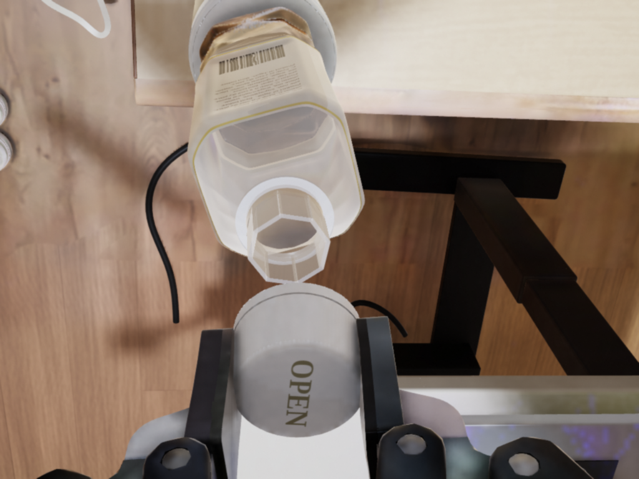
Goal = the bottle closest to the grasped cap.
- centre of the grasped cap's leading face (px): (297, 333)
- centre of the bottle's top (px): (288, 250)
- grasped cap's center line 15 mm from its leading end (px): (298, 375)
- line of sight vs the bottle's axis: 29°
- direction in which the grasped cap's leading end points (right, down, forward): [-0.04, -0.55, 0.84]
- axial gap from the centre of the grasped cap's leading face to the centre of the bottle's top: 53.3 mm
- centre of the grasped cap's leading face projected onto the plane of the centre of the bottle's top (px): (284, 231)
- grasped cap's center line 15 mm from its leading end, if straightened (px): (302, 371)
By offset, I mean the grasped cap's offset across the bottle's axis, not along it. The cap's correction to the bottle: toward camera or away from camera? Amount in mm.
Away from camera, 6.6 mm.
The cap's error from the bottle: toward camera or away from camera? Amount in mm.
Toward camera, 6.6 mm.
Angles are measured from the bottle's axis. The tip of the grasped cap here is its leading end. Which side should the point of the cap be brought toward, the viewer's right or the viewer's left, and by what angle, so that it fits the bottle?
The viewer's left, 4°
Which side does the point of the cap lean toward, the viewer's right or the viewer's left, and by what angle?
The viewer's right, 4°
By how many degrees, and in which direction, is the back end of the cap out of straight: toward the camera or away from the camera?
5°, away from the camera
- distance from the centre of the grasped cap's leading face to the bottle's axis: 6.7 mm
